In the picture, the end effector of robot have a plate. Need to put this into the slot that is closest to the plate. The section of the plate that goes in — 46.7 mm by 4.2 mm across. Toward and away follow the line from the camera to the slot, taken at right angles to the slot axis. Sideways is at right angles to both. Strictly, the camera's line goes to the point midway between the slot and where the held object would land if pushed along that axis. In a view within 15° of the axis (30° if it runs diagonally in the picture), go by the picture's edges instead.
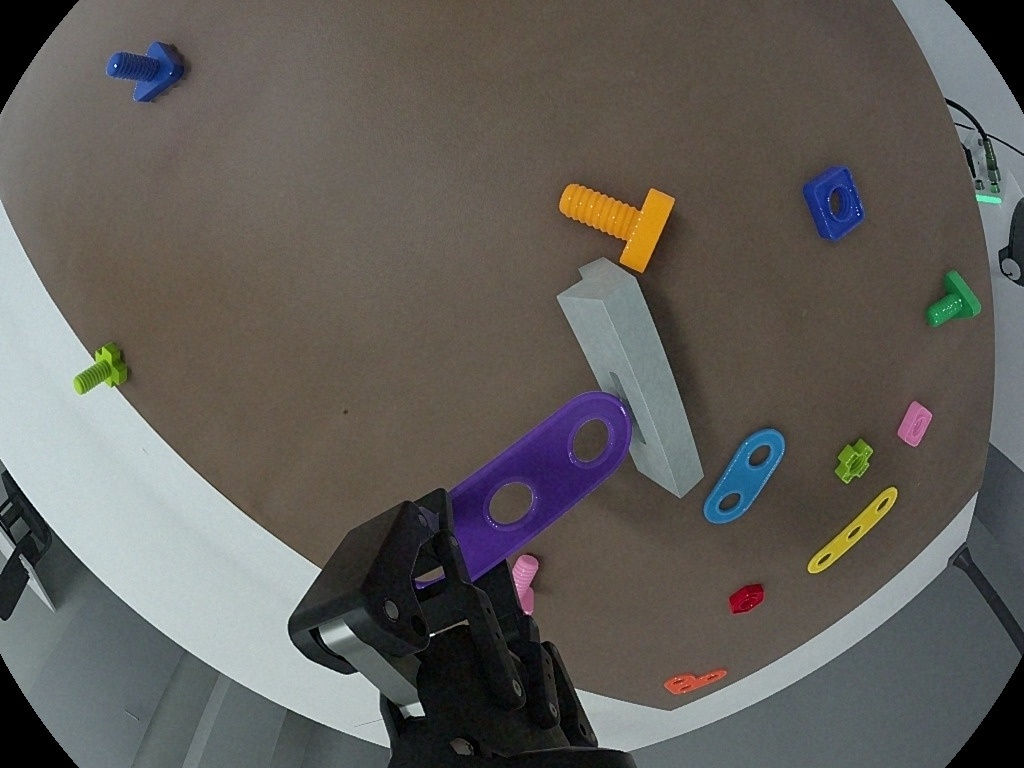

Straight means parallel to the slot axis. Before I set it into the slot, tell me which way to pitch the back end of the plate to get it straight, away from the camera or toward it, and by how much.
Away from the camera by 2°
